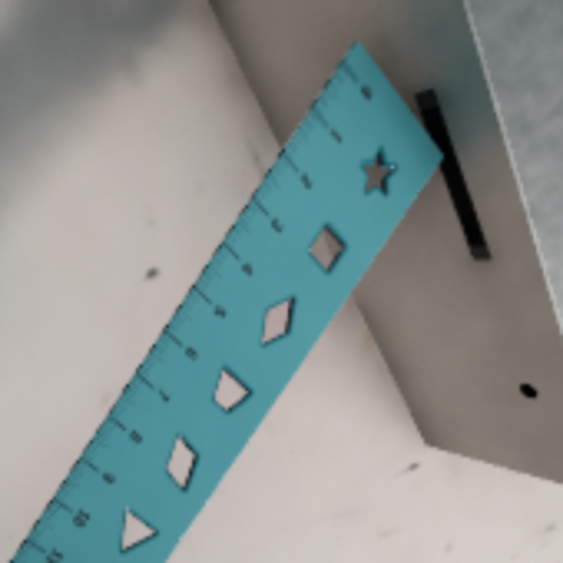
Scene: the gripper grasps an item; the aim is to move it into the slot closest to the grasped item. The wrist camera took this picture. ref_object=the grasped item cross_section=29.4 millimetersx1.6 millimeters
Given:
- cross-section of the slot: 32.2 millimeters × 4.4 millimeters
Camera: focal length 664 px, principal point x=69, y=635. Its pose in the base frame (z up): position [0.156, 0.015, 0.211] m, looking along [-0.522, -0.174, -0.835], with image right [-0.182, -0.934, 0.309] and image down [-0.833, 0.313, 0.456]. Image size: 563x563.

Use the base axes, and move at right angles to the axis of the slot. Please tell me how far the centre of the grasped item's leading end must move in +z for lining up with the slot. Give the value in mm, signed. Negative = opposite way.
2.1
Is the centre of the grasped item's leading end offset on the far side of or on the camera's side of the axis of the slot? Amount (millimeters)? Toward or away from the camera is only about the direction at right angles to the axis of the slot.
6.9 mm to the camera's side
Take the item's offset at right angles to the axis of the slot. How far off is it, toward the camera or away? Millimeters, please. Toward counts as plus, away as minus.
+6.9 mm
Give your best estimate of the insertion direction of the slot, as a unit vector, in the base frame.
[0.51, -0.86, 0.00]
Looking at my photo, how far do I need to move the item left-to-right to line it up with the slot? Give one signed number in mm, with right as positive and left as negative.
+19.7 mm
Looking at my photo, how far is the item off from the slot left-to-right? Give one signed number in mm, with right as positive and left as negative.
-19.7 mm
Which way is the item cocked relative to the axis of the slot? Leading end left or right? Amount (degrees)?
11° left
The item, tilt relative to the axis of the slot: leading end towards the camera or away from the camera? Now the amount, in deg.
4° away
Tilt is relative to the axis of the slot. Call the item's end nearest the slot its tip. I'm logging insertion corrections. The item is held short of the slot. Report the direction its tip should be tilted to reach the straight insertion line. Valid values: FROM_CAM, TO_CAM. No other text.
TO_CAM
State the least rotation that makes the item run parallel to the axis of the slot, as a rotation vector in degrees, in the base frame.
[-7, -4, -8]
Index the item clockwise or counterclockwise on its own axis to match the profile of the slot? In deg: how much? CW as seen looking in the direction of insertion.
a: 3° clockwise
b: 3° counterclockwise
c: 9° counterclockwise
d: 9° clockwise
d
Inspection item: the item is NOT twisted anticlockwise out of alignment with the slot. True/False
False
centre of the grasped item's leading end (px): x=400, y=101
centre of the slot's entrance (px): x=455, y=181
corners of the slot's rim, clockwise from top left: x=421, y=110, x=437, y=106, x=485, y=246, x=470, y=247
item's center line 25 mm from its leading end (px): x=327, y=209
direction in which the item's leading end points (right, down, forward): [0.56, -0.83, -0.08]
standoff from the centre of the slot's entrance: 3.4 mm
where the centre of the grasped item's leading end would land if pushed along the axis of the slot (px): x=413, y=87
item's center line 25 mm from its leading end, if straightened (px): x=307, y=197
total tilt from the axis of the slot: 11°
